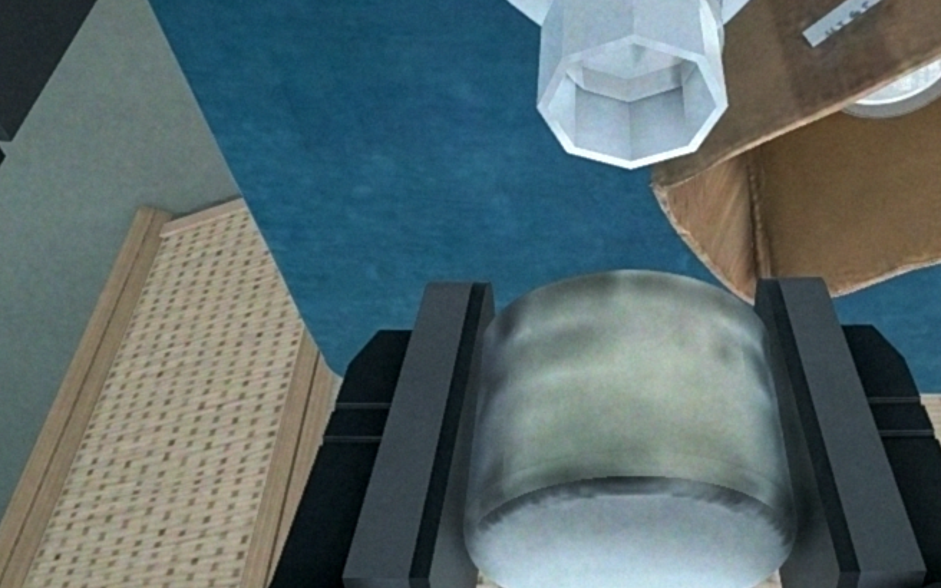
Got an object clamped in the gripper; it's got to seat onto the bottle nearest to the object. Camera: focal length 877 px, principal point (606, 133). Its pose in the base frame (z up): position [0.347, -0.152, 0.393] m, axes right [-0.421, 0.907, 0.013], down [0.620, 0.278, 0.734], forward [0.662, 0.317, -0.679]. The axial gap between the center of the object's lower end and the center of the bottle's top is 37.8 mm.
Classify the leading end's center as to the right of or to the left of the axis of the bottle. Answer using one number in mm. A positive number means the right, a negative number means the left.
-2.1

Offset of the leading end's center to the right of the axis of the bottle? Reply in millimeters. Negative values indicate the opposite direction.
-2.1

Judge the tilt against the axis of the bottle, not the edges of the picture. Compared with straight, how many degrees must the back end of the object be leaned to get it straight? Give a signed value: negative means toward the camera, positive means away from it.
+4.7°

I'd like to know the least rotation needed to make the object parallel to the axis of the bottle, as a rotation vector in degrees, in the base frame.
[-2, 4, 0]

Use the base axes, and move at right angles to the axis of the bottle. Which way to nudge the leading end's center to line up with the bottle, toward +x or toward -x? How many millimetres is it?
-x, 2.3 mm

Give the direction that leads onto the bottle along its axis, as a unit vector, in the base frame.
[0.00, 0.00, -1.00]

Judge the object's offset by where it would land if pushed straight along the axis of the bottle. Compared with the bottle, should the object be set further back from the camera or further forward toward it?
Further forward

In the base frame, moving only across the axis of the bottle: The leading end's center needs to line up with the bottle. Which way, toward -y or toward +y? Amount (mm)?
+y, 1.2 mm

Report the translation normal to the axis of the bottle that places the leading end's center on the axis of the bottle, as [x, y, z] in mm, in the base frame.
[-2.3, 1.2, 0.0]
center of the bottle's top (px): (632, 106)
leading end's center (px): (625, 360)
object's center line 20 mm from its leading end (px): (630, 544)
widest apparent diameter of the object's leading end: 292 px
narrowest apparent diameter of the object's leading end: 166 px
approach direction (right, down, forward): [-0.01, -0.73, 0.68]
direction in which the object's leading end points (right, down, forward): [-0.01, -0.68, 0.74]
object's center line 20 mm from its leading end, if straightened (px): (630, 550)
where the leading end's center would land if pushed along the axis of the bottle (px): (617, 115)
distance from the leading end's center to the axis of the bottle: 2.6 mm
